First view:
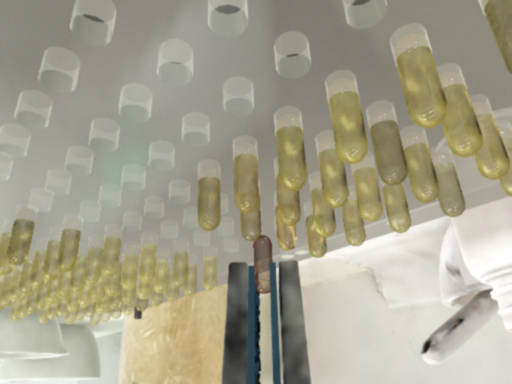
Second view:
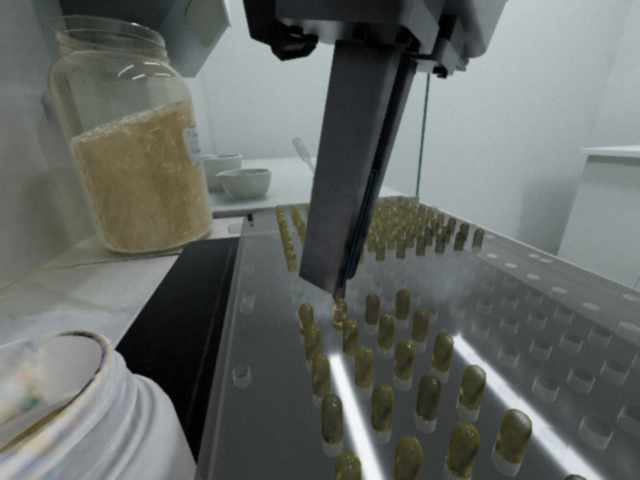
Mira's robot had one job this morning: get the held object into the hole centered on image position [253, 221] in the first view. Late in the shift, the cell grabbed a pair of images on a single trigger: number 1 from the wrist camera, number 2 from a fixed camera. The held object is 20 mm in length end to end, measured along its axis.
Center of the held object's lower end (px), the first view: [262, 235]
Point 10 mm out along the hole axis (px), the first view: [254, 248]
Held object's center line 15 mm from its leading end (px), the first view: [264, 279]
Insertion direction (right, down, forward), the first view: [-0.04, -0.90, 0.43]
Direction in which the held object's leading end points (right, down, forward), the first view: [-0.03, -0.87, 0.49]
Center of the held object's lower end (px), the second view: [338, 300]
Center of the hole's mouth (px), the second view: [332, 306]
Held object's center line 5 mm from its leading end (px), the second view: [338, 291]
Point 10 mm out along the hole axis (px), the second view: [331, 290]
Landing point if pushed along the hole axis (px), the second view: [338, 313]
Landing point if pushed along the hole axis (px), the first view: [261, 215]

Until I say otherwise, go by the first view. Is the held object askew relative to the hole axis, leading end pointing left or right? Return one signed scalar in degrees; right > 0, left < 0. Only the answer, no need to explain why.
0

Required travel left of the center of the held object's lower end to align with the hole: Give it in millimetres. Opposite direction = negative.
2.9

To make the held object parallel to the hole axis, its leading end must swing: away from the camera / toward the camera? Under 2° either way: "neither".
Toward

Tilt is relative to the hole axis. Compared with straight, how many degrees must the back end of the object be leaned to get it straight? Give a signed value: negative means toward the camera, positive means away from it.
+4°

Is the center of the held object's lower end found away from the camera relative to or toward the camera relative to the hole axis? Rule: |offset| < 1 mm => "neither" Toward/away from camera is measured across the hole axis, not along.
Toward

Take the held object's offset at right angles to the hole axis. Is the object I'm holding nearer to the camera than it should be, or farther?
It's nearer than it should be.
